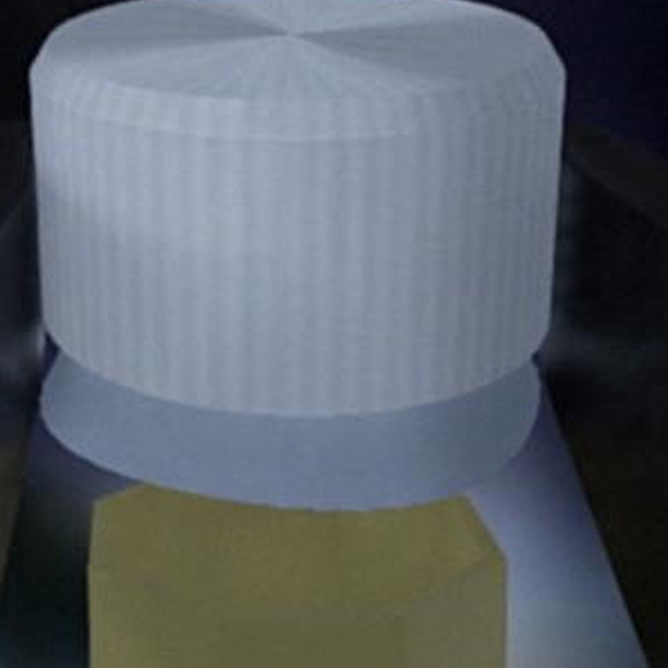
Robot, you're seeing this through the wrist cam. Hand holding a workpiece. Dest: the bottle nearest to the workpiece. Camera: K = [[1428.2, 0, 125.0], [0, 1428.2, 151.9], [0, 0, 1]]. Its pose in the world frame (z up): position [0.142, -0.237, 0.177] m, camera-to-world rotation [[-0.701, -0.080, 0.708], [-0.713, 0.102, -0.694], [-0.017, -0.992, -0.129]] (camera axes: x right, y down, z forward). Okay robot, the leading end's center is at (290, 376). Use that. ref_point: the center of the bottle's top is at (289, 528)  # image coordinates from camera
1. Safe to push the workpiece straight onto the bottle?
Not yet. Tilt the workpiece's top 10 deg away from the camera, pivoting on its leading end. Move the workpiece 4 mm toward the camera. Then slide it straight on.
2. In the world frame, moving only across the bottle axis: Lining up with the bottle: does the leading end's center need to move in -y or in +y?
+y
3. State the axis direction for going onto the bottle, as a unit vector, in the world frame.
[0.00, 0.00, -1.00]
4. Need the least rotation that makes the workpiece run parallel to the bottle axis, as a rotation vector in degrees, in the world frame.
[8, 7, 0]
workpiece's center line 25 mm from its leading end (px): (292, 53)
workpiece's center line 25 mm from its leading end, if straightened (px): (289, 44)
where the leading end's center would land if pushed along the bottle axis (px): (290, 509)
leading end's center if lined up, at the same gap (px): (289, 391)
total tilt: 10 deg
